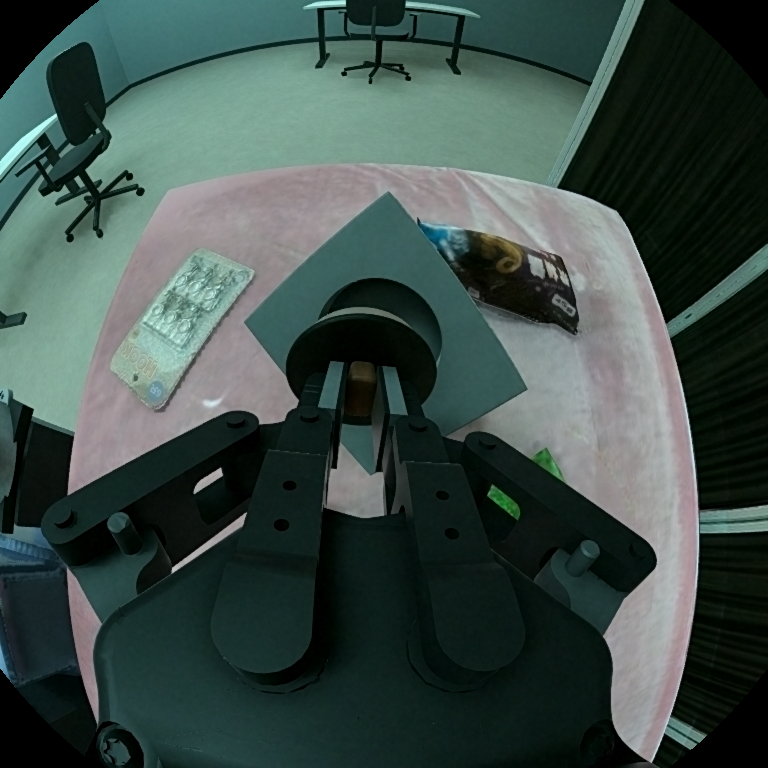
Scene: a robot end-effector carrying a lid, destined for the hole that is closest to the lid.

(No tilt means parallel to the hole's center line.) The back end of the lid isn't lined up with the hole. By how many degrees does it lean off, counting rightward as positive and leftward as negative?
+11°
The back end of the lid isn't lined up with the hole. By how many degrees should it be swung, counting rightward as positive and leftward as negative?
-11°
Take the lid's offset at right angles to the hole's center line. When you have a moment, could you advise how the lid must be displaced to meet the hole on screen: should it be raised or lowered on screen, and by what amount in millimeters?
Lowered, 1.1 mm
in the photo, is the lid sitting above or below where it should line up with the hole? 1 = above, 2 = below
1
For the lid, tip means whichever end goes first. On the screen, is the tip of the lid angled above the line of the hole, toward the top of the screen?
Yes
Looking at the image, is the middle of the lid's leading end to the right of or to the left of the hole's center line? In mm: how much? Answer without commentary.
left, 0.5 mm
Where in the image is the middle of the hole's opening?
(376, 343)
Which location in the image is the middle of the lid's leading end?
(361, 357)
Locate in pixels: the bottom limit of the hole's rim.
(376, 402)
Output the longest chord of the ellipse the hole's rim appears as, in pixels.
129 px
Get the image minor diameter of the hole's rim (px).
121 px
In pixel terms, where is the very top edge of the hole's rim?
(375, 277)
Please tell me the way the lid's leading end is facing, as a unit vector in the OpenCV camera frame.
[-0.01, -0.72, 0.70]
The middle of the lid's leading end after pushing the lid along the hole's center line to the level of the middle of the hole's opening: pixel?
(375, 341)
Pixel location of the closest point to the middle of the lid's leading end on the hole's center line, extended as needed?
(363, 360)
